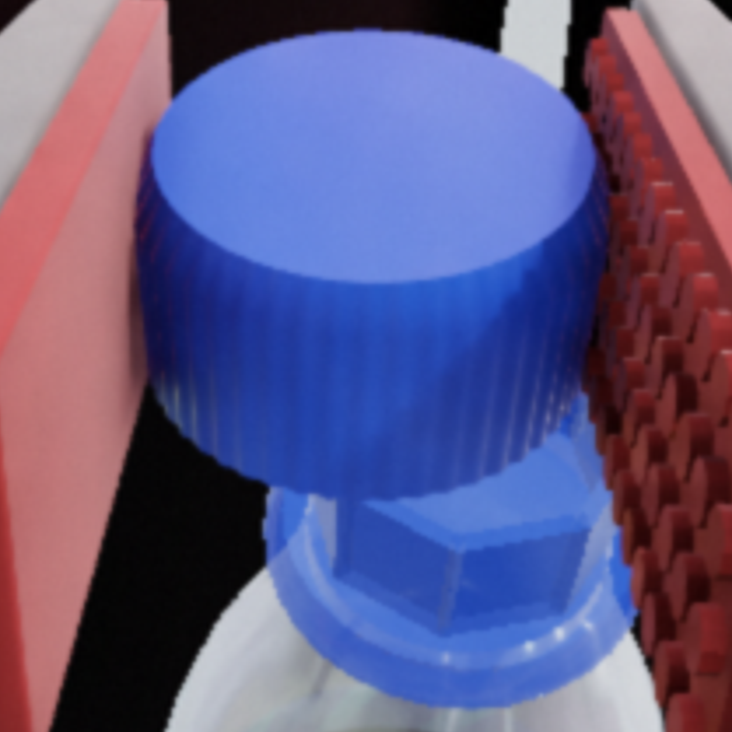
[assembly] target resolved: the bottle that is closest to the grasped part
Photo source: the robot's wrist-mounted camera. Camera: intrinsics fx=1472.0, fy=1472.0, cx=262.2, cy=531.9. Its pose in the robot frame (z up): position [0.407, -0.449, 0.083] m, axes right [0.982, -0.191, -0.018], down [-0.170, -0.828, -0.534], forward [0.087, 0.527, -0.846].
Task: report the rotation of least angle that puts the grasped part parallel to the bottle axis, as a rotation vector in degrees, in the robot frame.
[10, -2, 0]
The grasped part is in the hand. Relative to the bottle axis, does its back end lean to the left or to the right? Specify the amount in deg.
Left, 2°
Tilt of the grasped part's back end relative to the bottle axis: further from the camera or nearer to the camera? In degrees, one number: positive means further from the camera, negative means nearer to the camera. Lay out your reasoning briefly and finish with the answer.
If it were straight, the grasped part would be seen about 40° from end-on
It's seen about 49° from end-on
Its back end leans 49 - 40 = 9° further from the camera, so its bottom points nearer to the camera
Final answer: 9
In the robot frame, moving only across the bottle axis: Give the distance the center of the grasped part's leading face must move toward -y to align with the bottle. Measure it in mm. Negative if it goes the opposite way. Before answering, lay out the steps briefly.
Move to the right ≈ 8.7 mm, along [0.94, -0.34, 0.00]
Move further from the camera ≈ 0.6 mm, along [0.34, 0.94, 0.00]
y: 8.7 × -0.34 + 0.6 × 0.94 = -2.4 mm
Final answer: 2.4
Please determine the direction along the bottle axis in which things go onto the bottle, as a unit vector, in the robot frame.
[0.00, 0.00, -1.00]
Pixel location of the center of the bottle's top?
[478, 408]
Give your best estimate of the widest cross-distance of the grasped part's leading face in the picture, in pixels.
439 px
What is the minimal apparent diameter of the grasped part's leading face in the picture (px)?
288 px
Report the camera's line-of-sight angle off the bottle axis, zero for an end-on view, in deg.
38°
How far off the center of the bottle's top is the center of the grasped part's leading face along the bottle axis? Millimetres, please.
6.8 mm
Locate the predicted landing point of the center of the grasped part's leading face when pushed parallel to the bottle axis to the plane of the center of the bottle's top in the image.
[359, 402]
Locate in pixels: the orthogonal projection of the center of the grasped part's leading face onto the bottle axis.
[489, 349]
